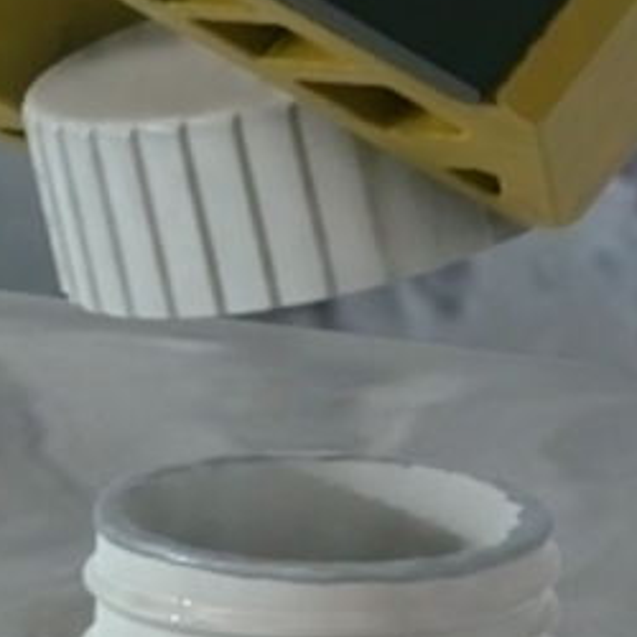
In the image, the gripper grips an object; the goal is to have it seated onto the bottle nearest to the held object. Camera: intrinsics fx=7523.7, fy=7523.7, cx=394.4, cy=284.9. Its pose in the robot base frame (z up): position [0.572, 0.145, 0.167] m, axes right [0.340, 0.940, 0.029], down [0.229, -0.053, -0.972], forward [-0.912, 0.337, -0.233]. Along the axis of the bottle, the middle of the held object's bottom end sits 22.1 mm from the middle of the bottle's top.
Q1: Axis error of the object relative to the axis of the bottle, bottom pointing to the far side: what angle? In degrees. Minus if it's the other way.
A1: 2

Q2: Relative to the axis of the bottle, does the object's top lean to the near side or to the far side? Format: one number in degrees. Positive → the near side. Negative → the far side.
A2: 2

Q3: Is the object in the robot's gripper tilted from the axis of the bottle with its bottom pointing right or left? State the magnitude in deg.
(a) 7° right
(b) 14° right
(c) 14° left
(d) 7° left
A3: b

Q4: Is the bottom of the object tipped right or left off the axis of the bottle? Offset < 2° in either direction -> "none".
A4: Right

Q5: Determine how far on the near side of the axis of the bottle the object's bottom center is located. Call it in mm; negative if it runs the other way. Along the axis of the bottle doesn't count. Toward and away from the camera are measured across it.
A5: 0

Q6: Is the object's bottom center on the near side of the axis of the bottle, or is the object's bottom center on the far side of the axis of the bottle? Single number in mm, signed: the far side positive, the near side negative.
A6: 0

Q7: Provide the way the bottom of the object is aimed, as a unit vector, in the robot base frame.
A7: [0.06, 0.24, -0.97]

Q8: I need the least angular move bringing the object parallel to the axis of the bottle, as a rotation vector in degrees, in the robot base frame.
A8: [-14, 3, 0]

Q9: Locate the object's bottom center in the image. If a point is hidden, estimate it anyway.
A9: (328, 227)

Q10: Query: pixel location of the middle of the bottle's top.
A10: (323, 507)

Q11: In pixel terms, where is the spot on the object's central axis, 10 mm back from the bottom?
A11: (299, 103)

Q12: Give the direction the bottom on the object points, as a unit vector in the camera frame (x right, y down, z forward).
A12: [0.22, 0.94, 0.25]

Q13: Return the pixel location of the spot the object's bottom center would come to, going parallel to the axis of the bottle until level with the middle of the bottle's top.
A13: (320, 507)

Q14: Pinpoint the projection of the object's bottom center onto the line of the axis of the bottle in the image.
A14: (331, 228)

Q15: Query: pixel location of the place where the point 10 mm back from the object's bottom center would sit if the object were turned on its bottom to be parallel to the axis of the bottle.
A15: (331, 99)
